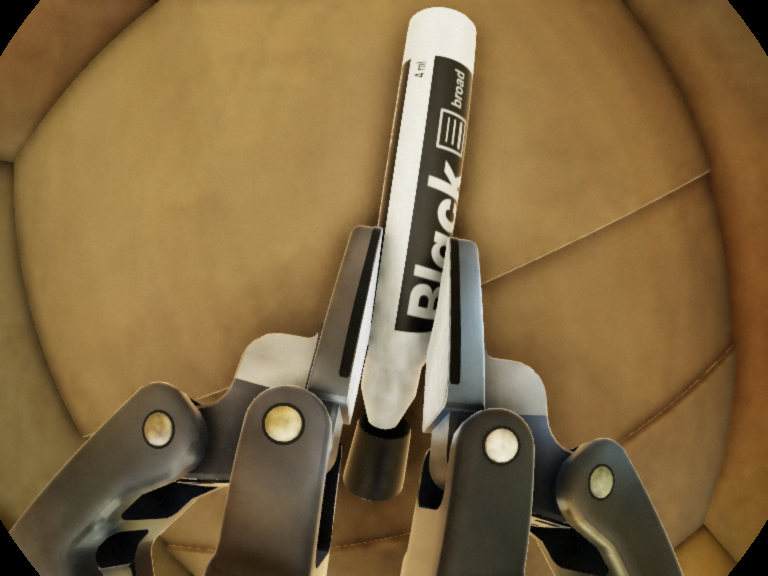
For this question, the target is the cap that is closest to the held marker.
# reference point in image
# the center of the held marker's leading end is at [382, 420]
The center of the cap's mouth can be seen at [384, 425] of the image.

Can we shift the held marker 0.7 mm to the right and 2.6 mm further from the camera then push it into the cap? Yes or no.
Yes. It's already straight, so go ahead.
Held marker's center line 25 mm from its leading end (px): [398, 335]
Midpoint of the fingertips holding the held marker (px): [409, 263]
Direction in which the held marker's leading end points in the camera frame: [-0.15, 0.98, 0.15]
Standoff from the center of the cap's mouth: 2.9 mm
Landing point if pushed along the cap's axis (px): [381, 429]
